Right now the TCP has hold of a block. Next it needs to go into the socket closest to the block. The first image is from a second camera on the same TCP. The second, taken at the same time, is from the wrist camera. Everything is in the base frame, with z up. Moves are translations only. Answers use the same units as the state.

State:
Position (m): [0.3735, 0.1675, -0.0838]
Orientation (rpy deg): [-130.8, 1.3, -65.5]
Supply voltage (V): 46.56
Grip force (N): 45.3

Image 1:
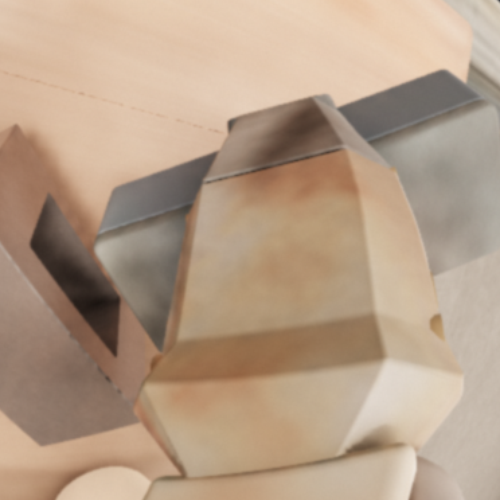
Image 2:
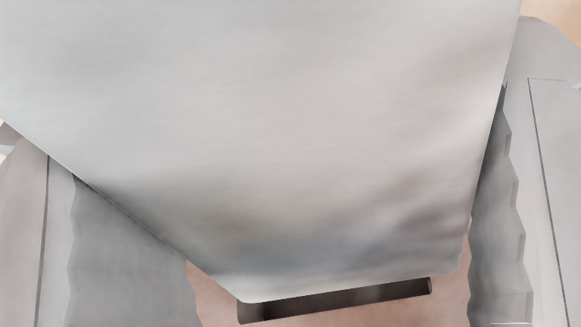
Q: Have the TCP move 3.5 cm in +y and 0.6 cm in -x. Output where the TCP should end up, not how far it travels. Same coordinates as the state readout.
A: [0.3675, 0.2025, -0.0838]
